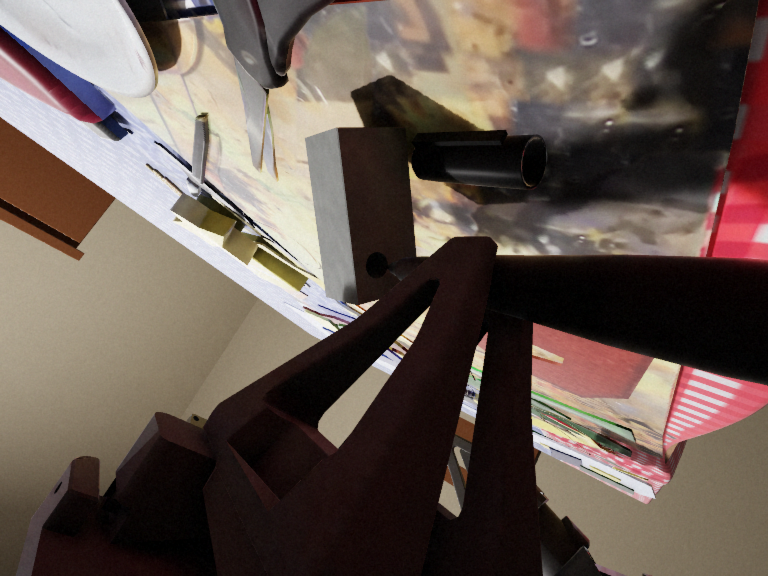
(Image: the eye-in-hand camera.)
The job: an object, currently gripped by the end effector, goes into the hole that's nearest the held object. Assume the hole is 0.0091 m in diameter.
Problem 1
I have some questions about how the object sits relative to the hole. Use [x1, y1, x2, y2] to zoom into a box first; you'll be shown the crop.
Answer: [340, 210, 440, 310]
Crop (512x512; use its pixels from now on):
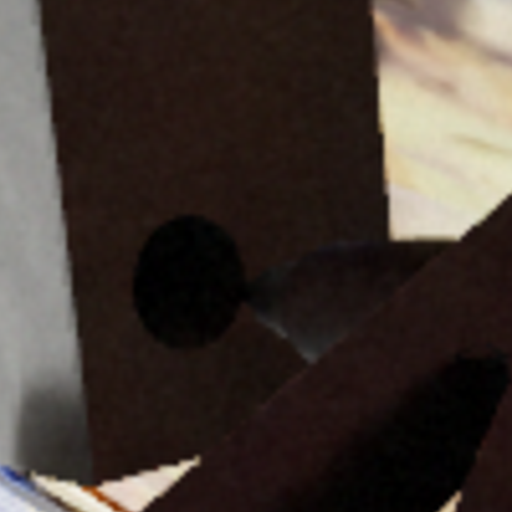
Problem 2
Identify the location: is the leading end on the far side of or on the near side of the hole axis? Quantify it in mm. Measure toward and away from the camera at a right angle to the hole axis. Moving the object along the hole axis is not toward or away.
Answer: far side, 3 mm
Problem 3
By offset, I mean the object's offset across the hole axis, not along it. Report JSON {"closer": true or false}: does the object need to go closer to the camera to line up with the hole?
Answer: {"closer": true}
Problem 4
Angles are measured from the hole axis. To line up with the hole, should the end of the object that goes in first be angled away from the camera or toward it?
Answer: toward
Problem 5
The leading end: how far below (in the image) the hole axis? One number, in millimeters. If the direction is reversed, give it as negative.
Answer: 0
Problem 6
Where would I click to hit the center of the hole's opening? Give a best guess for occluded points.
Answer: (189,283)
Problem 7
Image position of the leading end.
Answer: (244,291)
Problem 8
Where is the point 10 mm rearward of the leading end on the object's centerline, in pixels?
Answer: (321,302)
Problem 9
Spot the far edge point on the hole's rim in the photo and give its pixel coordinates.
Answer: (243,290)
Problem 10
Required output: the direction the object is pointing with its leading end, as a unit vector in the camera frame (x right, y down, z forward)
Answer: [-0.49, -0.11, 0.87]
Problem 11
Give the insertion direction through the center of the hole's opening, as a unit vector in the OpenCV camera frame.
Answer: [-0.59, -0.11, 0.80]
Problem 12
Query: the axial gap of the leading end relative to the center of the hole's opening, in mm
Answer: 2 mm
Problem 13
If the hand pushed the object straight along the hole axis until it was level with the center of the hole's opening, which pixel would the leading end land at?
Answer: (224,289)
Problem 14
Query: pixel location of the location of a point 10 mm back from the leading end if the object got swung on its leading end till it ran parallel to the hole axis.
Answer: (336,303)
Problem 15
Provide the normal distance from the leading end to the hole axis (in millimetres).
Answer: 3 mm
